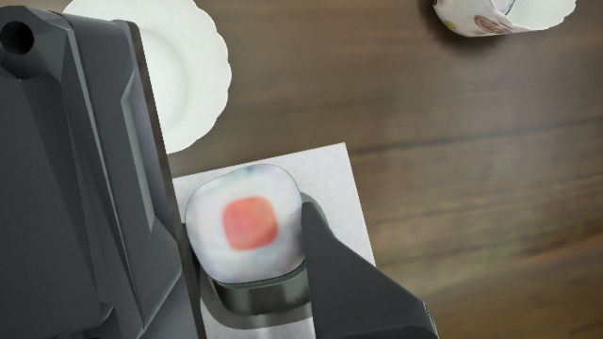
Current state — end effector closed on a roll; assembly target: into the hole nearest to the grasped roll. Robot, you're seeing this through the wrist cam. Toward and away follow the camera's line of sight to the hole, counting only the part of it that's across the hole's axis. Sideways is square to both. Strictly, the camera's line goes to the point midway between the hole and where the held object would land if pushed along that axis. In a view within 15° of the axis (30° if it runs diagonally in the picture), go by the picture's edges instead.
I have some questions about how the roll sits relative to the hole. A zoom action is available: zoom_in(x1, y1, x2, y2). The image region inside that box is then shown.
zoom_in(110, 79, 370, 339)
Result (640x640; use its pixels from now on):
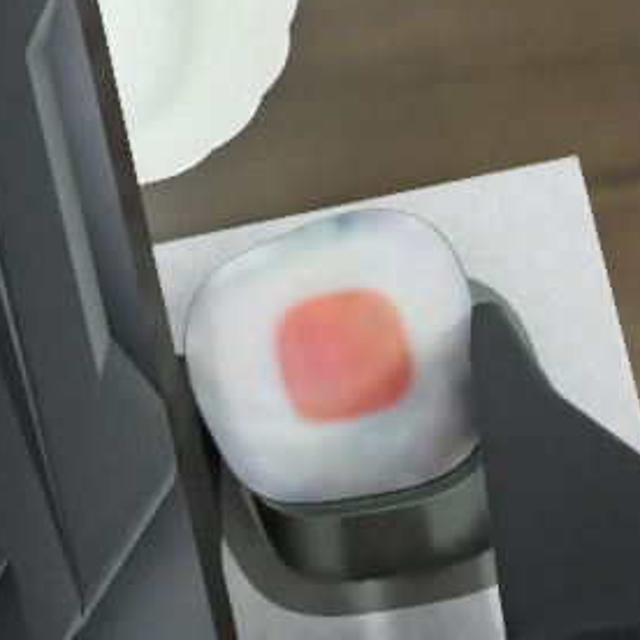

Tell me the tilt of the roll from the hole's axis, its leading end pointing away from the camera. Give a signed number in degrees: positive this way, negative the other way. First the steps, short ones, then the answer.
Leading end at [356, 377]
10 mm back along its center line: [345, 360]
If it were straight, that would be at [341, 341]
The difference has a component of 18.1 px toward the camera
At about 7.61 px/mm, that's 18.1 / 7.61 = 2.4 mm
Its back end leans asin(2.4 / 10) = 14° that way, so its leading end points away from the camera
=> 14

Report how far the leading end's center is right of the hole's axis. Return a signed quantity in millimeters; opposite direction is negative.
-0.3

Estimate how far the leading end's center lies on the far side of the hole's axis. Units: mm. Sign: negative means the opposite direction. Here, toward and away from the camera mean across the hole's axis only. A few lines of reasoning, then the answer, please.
Leading end at [356, 377], hole at [385, 439]
Gap along the axis ≈ 16.7 mm
Pushed straight in, it lands at [379, 430]
Its miss has a component of 10.5 px away from the camera
Scale that way ≈ 6.99 px/mm
Offset = 10.5 / 6.99 = 1.5 mm
=> 1.5

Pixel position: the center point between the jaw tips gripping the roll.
[342, 370]

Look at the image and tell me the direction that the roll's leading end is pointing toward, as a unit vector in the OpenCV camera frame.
[0.05, 0.29, 0.96]
